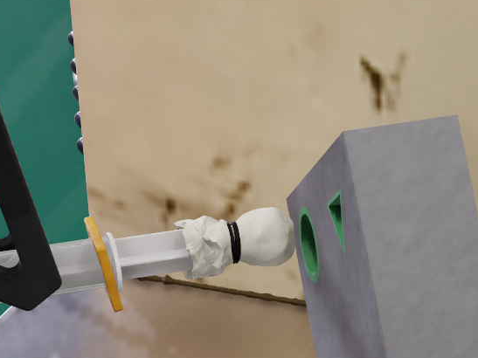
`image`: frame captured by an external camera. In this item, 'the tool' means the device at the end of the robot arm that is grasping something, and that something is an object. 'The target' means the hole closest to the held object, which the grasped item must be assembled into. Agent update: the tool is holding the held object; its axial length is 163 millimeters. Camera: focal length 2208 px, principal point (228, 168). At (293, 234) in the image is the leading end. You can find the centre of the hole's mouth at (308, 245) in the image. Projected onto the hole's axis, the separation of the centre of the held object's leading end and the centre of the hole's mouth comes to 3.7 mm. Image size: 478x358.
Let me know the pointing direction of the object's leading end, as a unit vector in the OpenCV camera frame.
[0.97, -0.14, 0.18]
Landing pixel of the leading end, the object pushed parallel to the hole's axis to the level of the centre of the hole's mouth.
(304, 232)
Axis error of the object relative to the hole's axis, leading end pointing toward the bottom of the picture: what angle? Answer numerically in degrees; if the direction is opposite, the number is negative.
0
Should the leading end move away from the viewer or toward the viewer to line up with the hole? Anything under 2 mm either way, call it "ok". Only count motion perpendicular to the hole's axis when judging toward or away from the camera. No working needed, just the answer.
toward
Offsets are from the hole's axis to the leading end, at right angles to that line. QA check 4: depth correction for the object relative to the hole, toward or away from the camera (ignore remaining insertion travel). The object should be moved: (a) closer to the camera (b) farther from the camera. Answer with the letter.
a
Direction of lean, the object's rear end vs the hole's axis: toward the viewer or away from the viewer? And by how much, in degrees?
0 degrees
